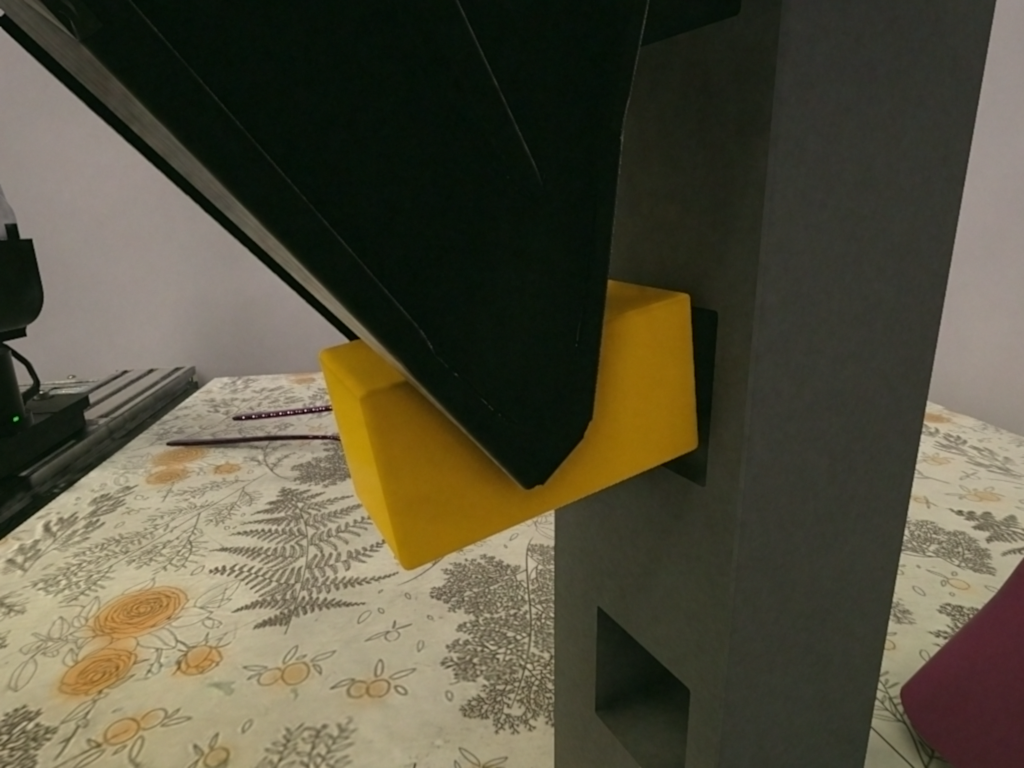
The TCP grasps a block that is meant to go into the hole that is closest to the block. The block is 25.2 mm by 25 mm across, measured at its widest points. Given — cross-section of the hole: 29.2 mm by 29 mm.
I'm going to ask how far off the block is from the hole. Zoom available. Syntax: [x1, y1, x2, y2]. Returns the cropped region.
[290, 0, 900, 610]
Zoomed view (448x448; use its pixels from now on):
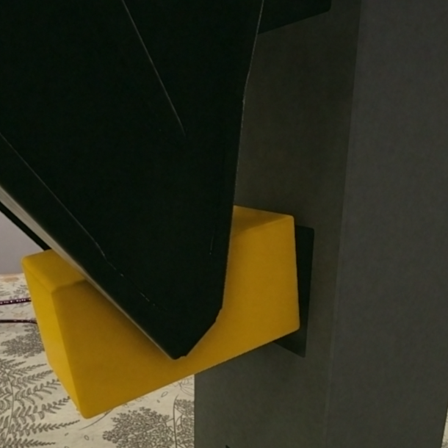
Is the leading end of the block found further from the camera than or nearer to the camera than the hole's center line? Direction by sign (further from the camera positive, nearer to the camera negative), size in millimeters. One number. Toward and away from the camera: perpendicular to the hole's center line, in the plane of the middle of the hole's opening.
-4.1
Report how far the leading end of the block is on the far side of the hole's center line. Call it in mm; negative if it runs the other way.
-4.1
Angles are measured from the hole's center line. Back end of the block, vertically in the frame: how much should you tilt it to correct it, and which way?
8°, up
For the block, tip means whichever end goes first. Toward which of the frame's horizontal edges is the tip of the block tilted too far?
Toward the top edge
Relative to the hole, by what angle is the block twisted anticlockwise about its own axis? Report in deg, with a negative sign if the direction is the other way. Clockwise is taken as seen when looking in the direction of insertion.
0
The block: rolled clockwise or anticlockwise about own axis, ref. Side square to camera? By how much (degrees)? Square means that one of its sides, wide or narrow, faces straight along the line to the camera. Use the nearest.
24 degrees clockwise
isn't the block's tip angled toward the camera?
yes
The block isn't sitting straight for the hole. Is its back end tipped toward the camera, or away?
Away
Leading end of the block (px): (260, 261)
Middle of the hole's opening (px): (265, 280)
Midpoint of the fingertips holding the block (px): (187, 276)
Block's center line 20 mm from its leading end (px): (185, 287)
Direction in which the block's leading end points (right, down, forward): [0.88, -0.29, 0.39]
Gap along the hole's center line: 3.8 mm
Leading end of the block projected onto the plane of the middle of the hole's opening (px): (273, 259)
